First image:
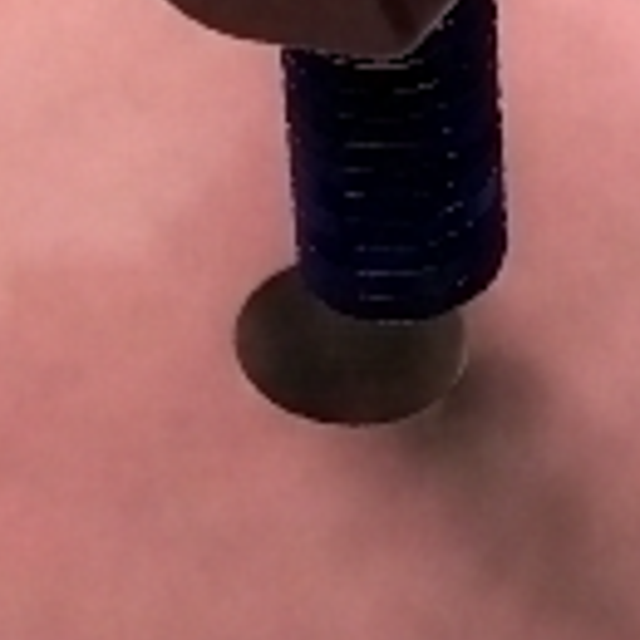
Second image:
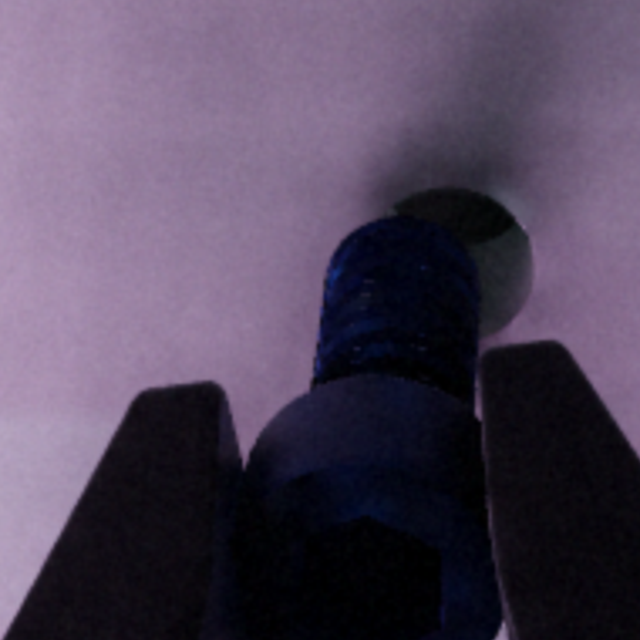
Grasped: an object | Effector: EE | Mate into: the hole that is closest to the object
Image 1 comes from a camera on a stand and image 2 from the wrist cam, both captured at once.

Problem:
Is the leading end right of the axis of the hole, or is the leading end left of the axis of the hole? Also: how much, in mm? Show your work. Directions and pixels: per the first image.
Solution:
Leading end at (402, 259), hole at (350, 338)
Gap along the axis ≈ 2.9 mm
Pushed straight in, it lands at (398, 311)
Its miss has a component of 46.2 px right
Scale that way ≈ 25.33 px/mm
Offset = 46.2 / 25.33 = 1.8 mm
Answer: 1.8 mm right

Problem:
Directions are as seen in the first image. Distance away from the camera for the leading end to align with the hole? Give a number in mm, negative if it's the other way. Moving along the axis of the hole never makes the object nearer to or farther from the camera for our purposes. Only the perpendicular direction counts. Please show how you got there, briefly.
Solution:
The first image: leading end at (402, 259), hole at (350, 338)
The second image: leading end at (403, 279), hole at (450, 267)
Let g be the gap along the axis, d the offset away from the first image's camera, and s the offset to the right in the first image
s ≈ 1.8 mm
In the first image it looks 3.2 mm out along the axis: 0.69 g + 0.72 d = 3.2
In the second image it looks -2.4 mm across the axis (right is positive): -0.72 d - 0.69 s = -2.4
Solving: g = 3.0 mm, d = 1.6 mm
Answer: -1.6

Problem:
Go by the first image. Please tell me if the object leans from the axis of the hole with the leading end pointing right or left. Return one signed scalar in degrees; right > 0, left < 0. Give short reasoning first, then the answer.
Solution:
Leading end at (402, 259)
10 mm back along its center line: (397, 63)
If it were straight, that would be at (414, 73)
The difference has a component of 18.0 px left
At about 26.19 px/mm, that's 18.0 / 26.19 = 0.7 mm
Its rear end leans asin(0.7 / 10) = 4° that way, so its leading end points right
Answer: 4

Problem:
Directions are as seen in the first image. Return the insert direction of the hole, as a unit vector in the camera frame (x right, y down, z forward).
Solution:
[-0.06, 0.78, 0.63]

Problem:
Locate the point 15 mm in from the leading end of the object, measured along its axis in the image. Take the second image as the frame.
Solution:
(386, 425)

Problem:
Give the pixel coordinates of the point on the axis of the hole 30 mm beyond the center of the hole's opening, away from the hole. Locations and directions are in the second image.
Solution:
(422, 529)

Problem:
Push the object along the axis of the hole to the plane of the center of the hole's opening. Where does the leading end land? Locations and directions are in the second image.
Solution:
(406, 258)

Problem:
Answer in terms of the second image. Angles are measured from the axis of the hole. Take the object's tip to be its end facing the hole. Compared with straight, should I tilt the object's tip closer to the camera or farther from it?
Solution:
Farther from the camera.

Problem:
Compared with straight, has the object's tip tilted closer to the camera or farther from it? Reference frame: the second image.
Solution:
Closer to the camera.
